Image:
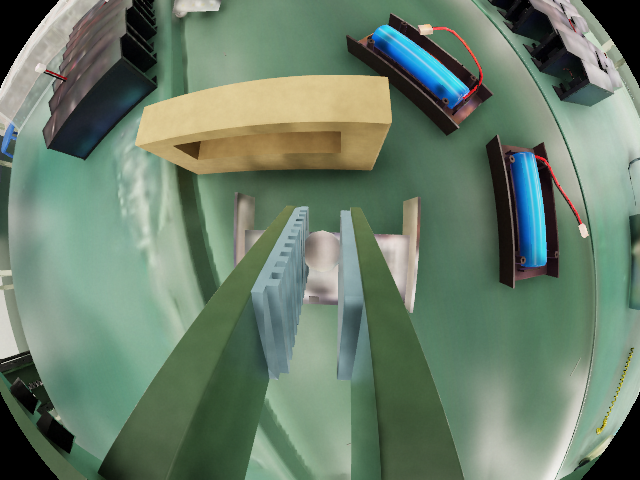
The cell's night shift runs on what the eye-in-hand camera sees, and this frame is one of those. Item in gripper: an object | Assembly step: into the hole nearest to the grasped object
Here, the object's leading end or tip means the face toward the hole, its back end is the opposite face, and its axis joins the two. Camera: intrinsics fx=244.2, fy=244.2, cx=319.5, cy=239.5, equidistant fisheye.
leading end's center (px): [327, 195]
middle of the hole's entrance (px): [254, 145]
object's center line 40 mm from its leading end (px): [324, 294]
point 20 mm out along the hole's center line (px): [250, 191]
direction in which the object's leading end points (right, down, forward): [0.03, -1.00, -0.07]
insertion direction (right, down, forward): [0.03, -1.00, 0.01]
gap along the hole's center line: 20.8 mm
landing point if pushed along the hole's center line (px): [328, 146]
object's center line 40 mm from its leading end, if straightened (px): [324, 296]
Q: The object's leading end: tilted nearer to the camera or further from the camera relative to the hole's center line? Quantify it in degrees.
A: nearer, 4 degrees
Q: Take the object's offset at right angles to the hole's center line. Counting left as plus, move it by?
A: 30.5 mm
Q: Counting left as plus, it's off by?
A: -30.5 mm
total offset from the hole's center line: 30.7 mm
